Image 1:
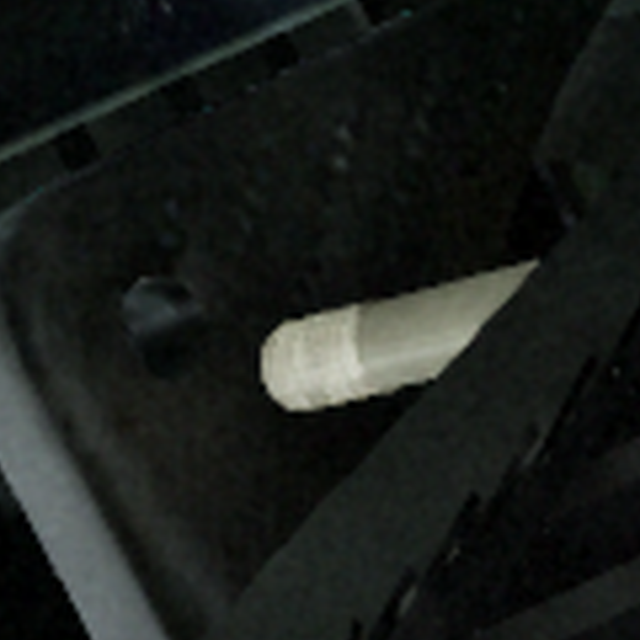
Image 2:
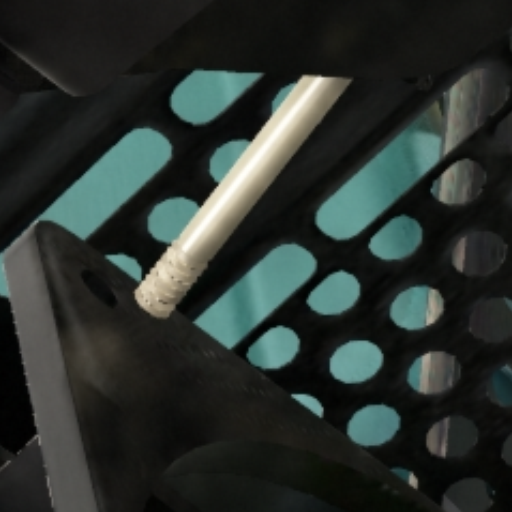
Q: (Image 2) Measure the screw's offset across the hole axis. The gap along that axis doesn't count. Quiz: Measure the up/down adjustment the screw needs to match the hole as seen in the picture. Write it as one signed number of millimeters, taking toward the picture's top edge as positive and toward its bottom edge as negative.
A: +3.9 mm

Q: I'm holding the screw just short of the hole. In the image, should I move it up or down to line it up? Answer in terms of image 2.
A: up

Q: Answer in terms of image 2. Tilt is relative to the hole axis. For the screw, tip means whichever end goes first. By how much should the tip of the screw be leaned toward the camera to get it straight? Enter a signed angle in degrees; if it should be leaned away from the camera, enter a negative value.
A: 12°

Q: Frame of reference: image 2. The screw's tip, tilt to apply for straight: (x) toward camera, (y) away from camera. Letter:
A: x

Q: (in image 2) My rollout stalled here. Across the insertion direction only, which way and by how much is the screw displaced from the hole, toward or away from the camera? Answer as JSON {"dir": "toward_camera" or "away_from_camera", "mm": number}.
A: {"dir": "toward_camera", "mm": 2.0}

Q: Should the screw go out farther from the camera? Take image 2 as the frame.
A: Yes

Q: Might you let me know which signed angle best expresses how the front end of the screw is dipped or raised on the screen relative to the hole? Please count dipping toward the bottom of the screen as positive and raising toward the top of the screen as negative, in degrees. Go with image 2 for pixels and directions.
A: +9°
